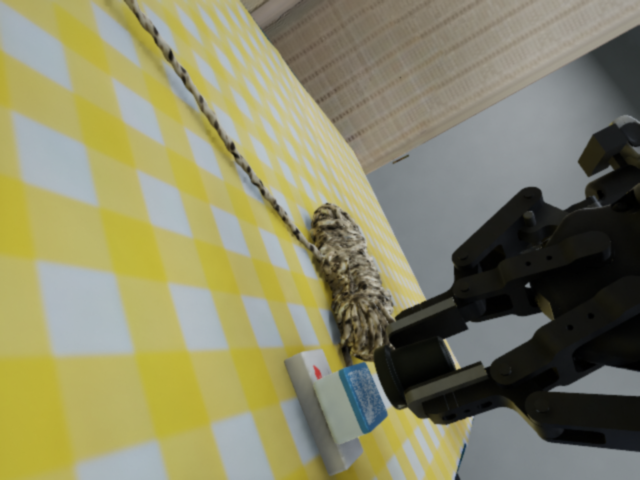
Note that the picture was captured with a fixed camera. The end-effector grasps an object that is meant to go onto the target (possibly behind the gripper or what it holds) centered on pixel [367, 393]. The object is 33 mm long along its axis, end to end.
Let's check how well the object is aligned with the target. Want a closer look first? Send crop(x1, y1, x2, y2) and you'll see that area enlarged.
crop(290, 300, 470, 480)
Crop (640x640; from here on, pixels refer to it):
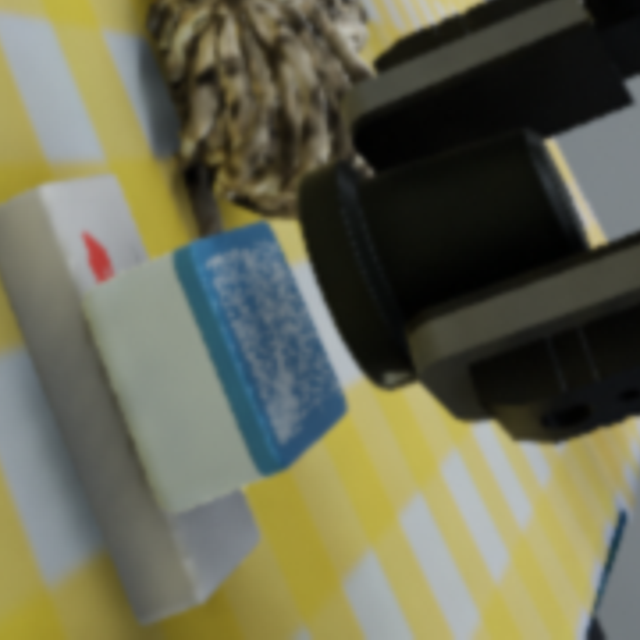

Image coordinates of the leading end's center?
(341, 281)

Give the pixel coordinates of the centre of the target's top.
(276, 331)

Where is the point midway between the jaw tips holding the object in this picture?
(443, 237)

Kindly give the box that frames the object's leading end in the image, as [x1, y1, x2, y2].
[292, 173, 389, 393]

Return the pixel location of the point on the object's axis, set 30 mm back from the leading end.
(544, 204)

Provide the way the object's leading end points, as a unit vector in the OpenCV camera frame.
[-0.88, 0.42, 0.23]

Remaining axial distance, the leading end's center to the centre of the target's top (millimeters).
13 mm

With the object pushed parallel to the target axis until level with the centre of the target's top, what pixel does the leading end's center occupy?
(258, 317)

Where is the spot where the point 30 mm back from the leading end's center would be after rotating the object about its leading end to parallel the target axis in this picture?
(540, 196)

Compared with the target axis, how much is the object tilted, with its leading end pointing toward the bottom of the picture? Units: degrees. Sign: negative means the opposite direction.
-2

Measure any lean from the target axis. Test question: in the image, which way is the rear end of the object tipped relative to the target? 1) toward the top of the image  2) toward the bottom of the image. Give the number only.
2

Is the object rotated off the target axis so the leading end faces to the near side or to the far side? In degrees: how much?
Near side, 1 degree

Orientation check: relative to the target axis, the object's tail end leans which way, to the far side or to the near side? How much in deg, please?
Far side, 1 degree

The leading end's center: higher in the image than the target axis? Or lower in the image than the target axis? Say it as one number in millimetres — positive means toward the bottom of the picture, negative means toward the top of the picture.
-3

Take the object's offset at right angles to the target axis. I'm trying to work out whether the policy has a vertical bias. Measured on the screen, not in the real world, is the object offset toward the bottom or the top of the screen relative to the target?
Top

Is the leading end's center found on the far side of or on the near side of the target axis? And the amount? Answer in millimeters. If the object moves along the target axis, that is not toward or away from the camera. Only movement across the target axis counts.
Near side, 6 mm
